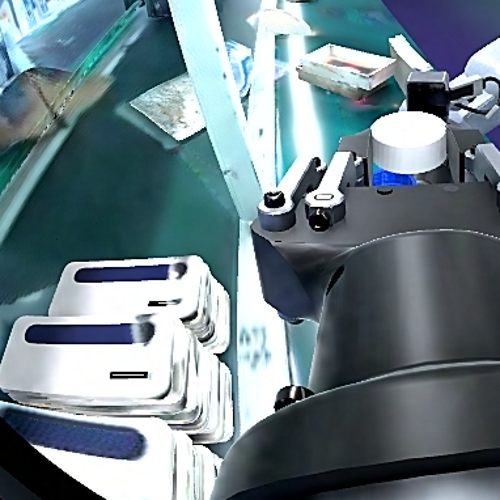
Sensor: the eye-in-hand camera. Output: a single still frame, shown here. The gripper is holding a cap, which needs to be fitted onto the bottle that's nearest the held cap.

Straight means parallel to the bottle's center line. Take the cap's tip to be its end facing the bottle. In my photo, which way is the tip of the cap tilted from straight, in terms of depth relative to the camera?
Toward the camera
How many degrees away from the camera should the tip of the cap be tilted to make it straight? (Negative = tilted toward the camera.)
5°
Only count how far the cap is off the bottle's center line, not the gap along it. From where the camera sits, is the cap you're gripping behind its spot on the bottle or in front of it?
In front
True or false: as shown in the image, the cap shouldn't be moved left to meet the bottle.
False
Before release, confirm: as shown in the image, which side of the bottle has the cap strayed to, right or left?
Right
